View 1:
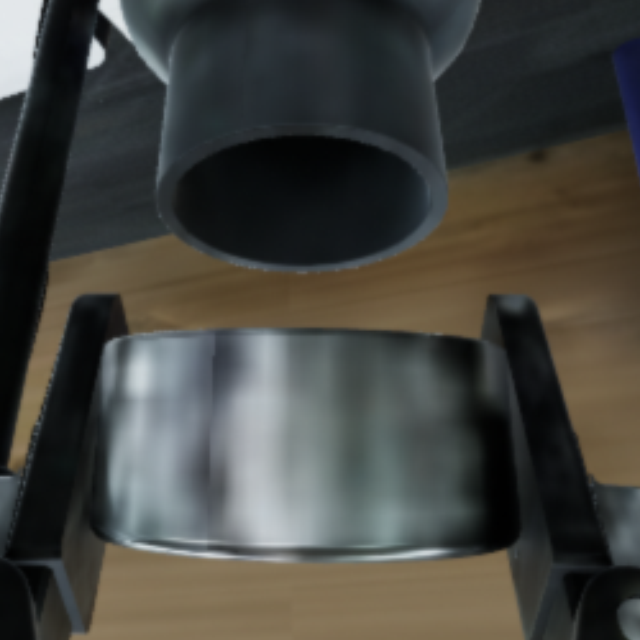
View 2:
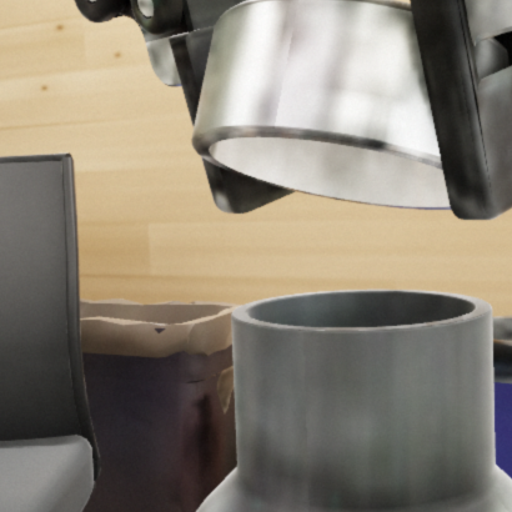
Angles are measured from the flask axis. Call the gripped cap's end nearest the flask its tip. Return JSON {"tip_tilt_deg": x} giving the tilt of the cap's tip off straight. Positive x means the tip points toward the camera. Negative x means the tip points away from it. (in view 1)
{"tip_tilt_deg": 16}
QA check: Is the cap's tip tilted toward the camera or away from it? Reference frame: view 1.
The tip is tilted 16° toward the camera.
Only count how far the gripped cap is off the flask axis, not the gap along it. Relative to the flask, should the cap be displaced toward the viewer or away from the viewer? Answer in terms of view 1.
Away from the viewer
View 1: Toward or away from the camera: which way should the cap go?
Away from the camera
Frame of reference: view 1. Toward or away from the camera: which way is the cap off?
Toward the camera
